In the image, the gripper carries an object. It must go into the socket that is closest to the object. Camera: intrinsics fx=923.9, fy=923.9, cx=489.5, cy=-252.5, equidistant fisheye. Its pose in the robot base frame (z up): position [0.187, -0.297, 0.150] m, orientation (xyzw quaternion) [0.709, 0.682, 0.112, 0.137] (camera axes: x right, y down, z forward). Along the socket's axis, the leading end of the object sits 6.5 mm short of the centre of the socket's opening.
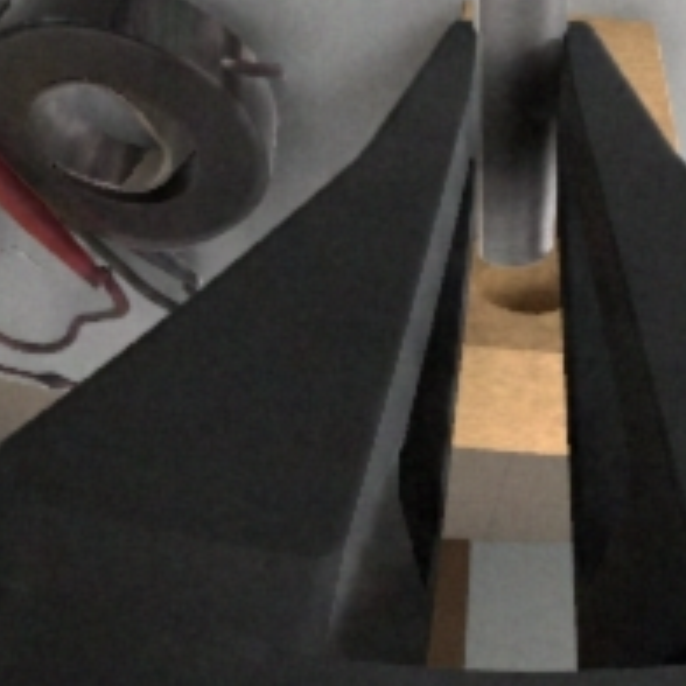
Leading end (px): [512, 257]
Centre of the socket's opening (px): [524, 287]
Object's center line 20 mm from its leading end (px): [514, 177]
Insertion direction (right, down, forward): [-0.15, 0.93, 0.35]
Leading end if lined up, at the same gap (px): [532, 263]
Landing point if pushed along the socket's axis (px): [505, 282]
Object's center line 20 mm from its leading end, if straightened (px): [537, 168]
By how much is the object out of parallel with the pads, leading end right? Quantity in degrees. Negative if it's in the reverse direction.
0
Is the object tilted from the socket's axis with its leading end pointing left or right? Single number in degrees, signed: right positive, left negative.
7
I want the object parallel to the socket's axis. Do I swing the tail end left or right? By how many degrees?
7° right
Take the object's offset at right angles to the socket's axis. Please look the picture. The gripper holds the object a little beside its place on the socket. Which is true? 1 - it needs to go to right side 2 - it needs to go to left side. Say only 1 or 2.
1
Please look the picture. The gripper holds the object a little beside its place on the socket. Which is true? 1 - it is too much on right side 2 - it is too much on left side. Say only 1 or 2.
2
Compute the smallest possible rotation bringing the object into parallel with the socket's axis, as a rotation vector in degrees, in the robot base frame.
[-1, -5, -9]
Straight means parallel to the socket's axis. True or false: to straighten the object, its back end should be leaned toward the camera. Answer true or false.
false
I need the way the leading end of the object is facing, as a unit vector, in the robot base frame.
[1.00, -0.04, -0.09]
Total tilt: 10°
